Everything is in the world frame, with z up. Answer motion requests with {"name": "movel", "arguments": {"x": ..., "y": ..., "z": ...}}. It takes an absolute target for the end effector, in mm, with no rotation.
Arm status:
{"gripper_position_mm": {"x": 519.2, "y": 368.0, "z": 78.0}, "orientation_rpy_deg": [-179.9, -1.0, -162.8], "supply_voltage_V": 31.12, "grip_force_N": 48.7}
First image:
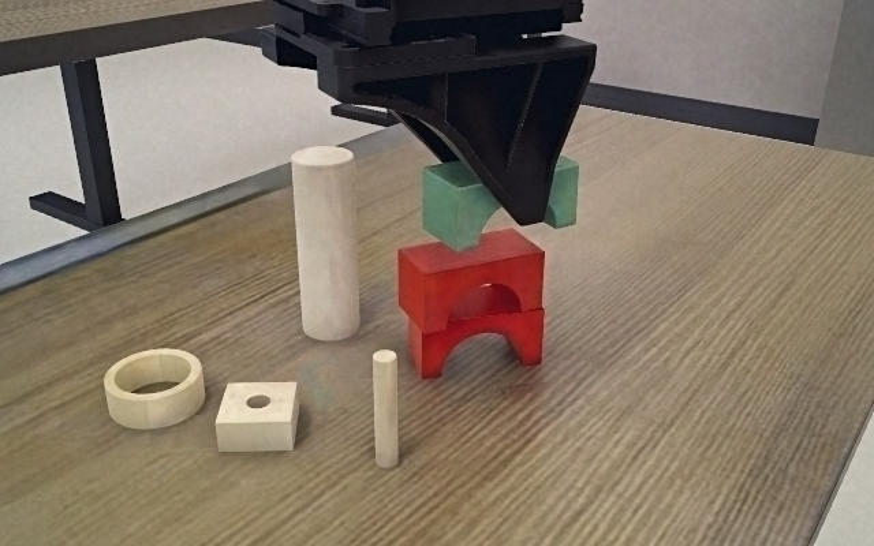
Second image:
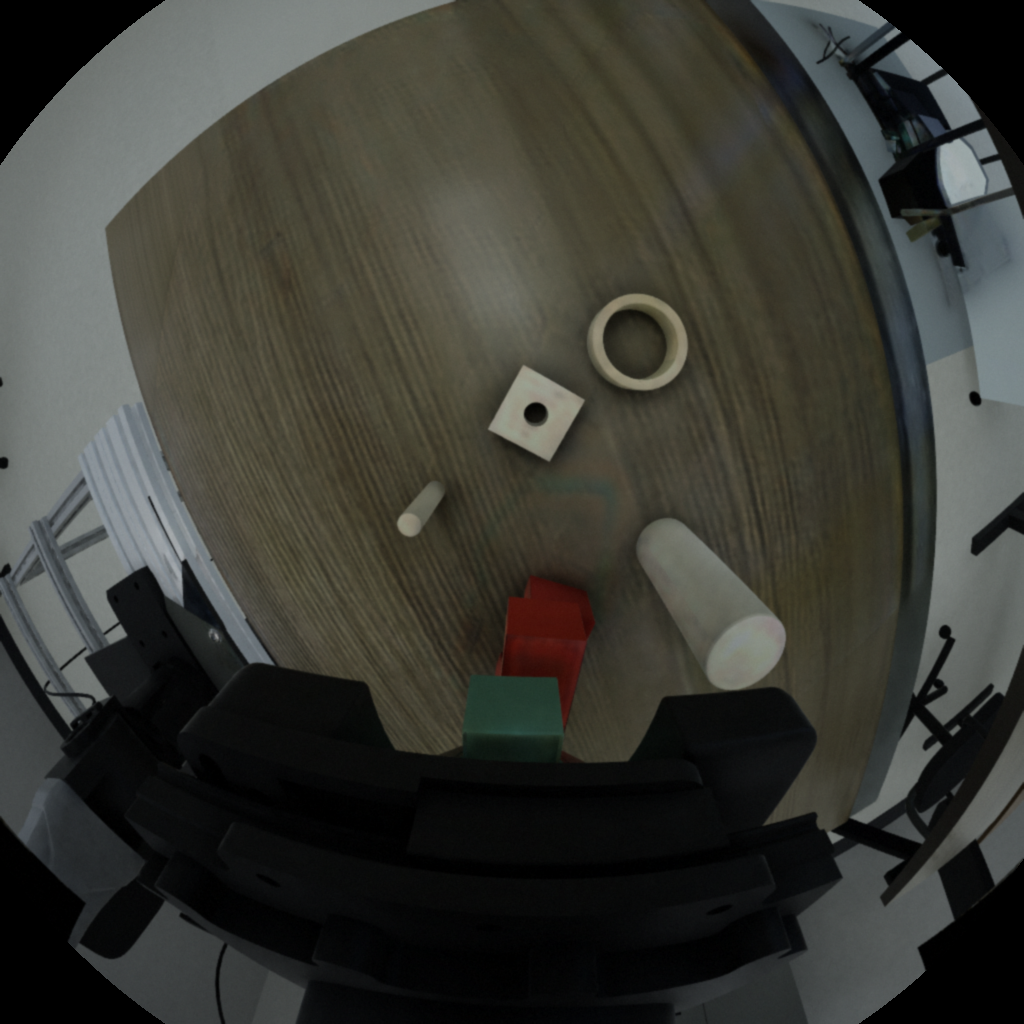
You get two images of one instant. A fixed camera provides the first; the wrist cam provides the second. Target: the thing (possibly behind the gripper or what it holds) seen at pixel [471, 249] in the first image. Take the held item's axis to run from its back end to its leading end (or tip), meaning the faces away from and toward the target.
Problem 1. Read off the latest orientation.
[-179.9, -1.0, -162.8]
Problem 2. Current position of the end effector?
{"x": 519.2, "y": 368.0, "z": 78.0}
